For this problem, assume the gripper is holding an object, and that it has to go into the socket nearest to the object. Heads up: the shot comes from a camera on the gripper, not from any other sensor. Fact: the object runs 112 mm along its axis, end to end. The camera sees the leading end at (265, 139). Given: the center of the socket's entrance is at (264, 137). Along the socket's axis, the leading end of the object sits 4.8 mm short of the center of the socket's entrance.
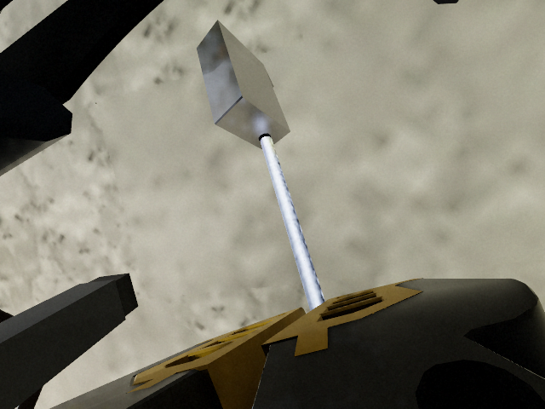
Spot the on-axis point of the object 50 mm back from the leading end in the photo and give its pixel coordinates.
(293, 226)
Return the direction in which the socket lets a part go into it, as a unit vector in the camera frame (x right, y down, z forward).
[-0.27, -0.88, 0.40]
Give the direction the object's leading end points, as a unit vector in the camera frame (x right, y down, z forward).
[-0.24, -0.86, 0.45]
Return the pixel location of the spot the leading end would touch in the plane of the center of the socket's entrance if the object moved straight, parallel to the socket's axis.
(263, 132)
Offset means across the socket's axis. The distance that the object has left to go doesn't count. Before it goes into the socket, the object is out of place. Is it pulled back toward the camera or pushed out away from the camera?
Pulled back
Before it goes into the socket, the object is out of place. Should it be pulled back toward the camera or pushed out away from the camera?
Pushed out
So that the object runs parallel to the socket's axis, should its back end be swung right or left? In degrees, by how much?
Right, 1°
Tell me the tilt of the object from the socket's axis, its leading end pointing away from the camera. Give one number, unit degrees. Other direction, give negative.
4
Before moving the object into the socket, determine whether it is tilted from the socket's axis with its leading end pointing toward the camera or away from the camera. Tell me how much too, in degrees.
Away, 4°
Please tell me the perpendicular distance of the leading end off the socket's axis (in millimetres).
4 mm
